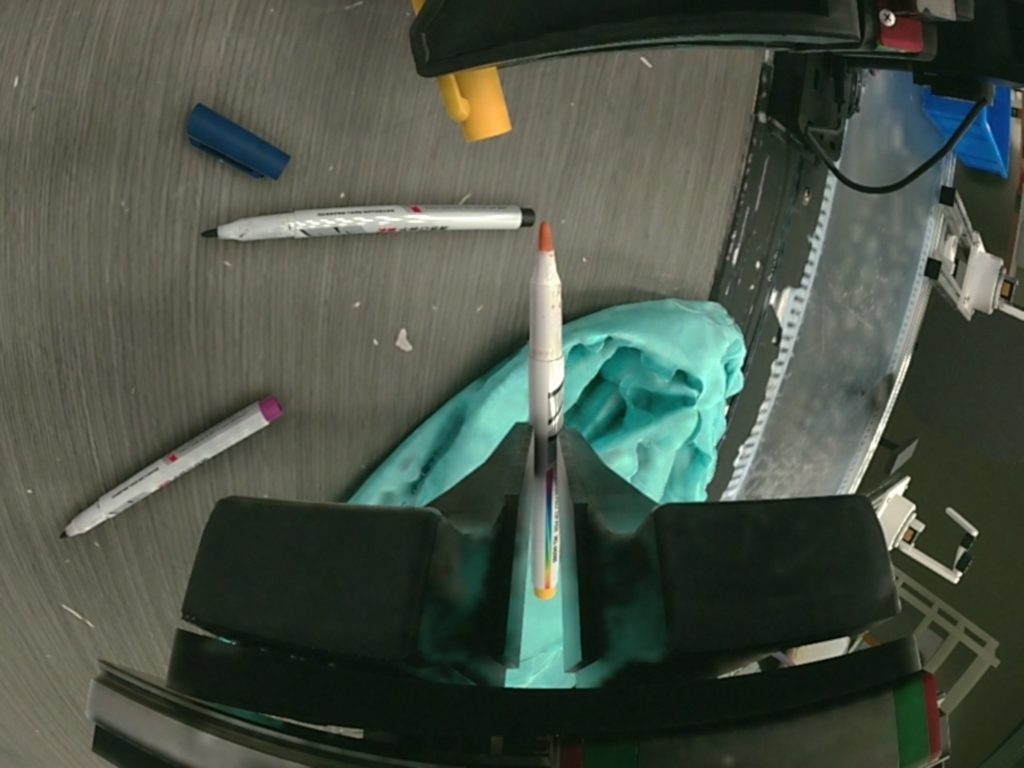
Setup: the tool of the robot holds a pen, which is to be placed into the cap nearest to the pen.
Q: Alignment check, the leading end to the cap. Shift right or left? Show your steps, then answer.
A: Leading end at (544, 221), cap at (488, 135)
Gap along the axis ≈ 24.6 mm
Pushed straight in, it lands at (520, 126)
Its miss has a component of 33.1 px right
Scale that way ≈ 4.32 px/mm
Offset = 33.1 / 4.32 = 7.7 mm
So: left
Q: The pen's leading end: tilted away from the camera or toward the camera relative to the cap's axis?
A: away
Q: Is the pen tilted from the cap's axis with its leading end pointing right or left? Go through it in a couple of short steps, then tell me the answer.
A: Leading end at (544, 221)
50 mm back along its center line: (546, 398)
If it were straight, that would be at (580, 381)
The difference has a component of 36.8 px left
At about 3.42 px/mm, that's 36.8 / 3.42 = 10.8 mm
Its back end leans asin(10.8 / 50) = 12° that way, so its leading end points right
So: right
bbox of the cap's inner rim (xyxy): [469, 130, 508, 140]
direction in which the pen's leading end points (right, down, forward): [-0.03, -0.89, -0.45]
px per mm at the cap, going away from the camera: 0.3
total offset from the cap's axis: 8.3 mm
